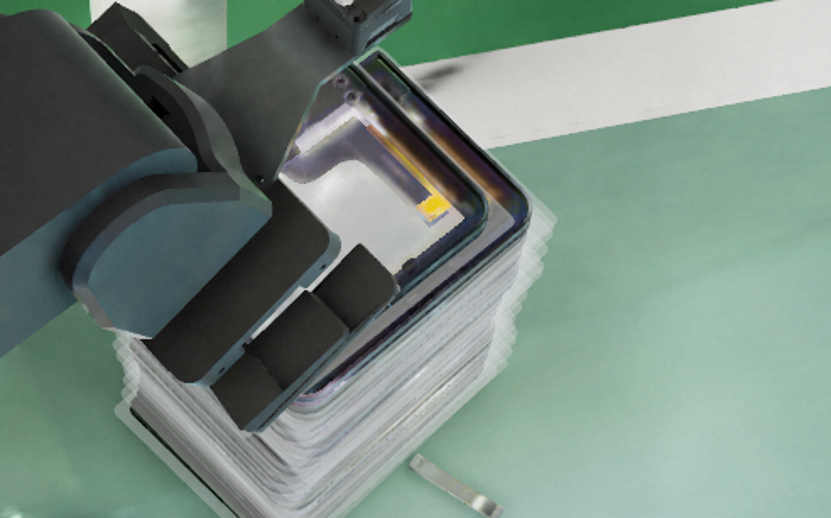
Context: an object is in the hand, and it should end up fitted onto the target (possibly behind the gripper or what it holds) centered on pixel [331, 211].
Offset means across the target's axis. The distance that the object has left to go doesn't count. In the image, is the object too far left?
Yes
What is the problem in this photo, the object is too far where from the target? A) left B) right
A
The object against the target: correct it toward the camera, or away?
away
